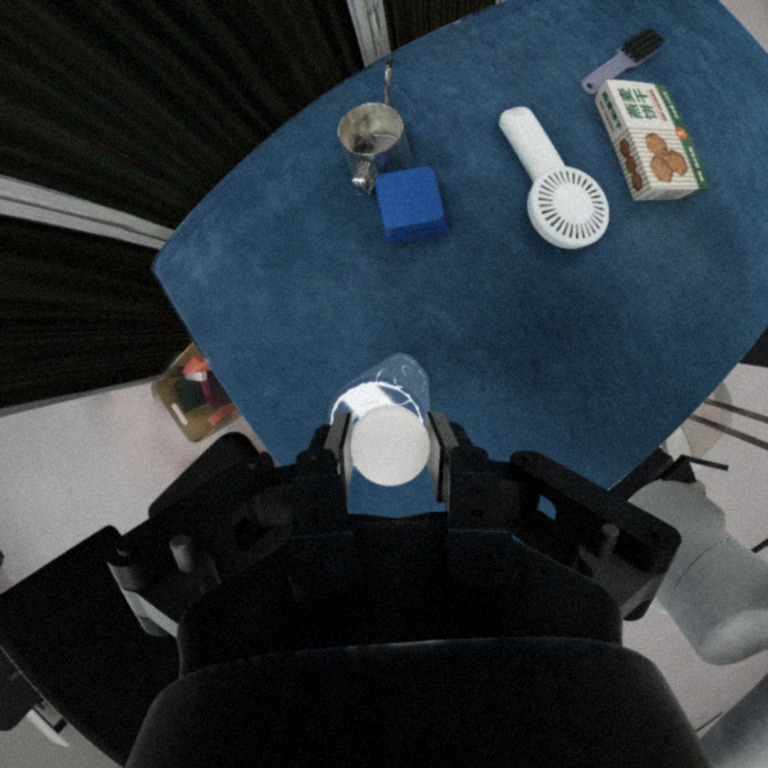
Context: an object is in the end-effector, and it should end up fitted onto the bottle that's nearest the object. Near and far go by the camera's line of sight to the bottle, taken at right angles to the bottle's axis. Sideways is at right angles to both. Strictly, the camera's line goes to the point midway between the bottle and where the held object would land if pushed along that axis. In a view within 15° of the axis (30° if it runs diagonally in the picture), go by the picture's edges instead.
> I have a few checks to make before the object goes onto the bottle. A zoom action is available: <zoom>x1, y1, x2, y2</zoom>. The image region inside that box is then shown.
<zoom>310, 340, 470, 500</zoom>
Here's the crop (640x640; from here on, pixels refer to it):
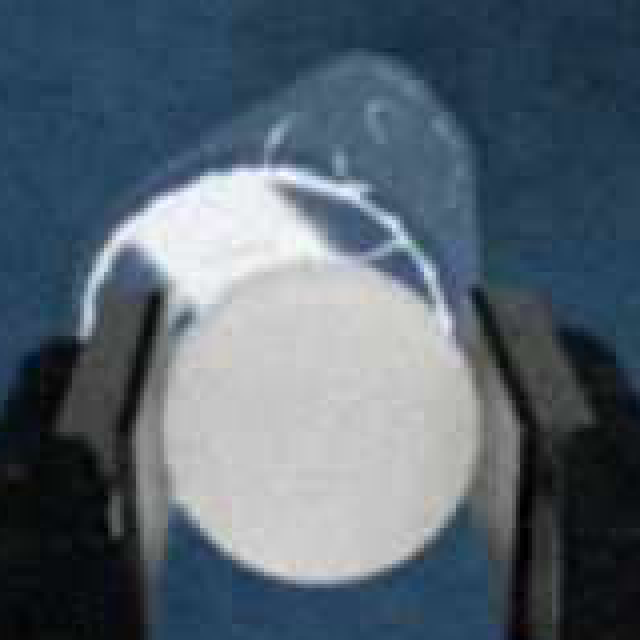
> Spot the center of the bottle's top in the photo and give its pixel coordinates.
(257, 374)
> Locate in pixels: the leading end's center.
(316, 408)
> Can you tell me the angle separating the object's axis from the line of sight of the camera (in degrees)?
9°
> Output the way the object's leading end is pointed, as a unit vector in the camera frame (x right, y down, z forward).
[-0.02, 0.00, 1.00]
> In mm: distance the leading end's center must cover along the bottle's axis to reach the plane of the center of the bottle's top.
32.0 mm
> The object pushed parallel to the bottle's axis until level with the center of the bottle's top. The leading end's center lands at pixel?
(342, 335)
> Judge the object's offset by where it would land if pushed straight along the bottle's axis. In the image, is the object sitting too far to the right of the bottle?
Yes
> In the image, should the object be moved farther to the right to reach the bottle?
No
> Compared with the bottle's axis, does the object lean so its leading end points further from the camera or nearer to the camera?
further
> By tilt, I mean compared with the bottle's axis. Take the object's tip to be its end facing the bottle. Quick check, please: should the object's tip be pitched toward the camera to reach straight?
Yes
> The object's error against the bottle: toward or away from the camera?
Toward
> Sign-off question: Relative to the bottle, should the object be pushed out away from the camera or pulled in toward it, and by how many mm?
Out away from the camera, 9.4 mm
